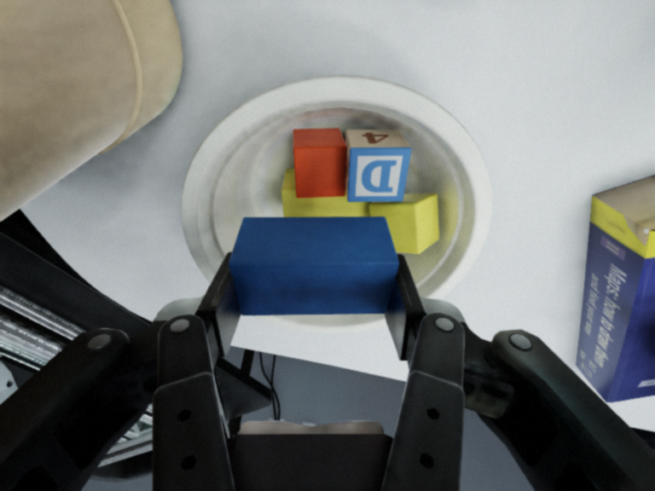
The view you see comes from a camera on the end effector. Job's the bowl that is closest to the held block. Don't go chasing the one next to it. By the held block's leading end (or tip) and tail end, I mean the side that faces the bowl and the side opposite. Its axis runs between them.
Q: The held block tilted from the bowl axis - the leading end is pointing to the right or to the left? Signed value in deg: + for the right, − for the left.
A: -1
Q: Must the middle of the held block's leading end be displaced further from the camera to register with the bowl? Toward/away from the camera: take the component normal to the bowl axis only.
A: yes
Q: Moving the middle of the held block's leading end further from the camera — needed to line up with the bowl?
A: yes
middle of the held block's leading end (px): [315, 242]
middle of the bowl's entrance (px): [336, 244]
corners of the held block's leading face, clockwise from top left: [242, 216], [385, 215], [378, 265], [252, 266]
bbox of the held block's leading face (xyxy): [242, 215, 385, 266]
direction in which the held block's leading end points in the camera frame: [-0.03, -0.63, 0.78]
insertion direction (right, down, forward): [-0.01, -0.63, 0.78]
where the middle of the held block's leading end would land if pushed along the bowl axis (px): [316, 217]
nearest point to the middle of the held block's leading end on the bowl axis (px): [338, 270]
